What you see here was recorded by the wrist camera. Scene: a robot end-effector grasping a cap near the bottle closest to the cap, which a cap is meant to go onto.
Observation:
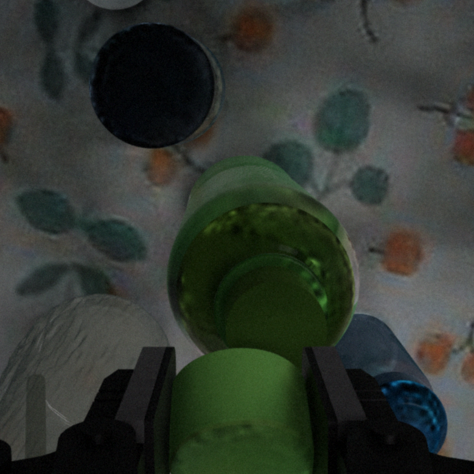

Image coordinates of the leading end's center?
(238, 393)

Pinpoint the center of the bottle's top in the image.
(276, 331)

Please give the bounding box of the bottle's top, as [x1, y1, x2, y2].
[225, 281, 327, 380]

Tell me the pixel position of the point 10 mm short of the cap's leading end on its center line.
(240, 434)

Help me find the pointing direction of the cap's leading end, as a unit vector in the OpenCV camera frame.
[-0.03, -0.56, 0.83]

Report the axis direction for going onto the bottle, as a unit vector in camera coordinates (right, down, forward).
[-0.01, -0.08, 1.00]

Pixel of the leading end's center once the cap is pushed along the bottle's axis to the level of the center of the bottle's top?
(235, 346)

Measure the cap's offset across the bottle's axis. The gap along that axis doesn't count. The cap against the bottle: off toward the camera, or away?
away

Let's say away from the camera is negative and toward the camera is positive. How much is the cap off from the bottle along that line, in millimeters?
-2.2 mm

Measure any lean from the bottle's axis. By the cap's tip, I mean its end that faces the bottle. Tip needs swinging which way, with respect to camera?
Away from the camera.

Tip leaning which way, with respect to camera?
Toward the camera.
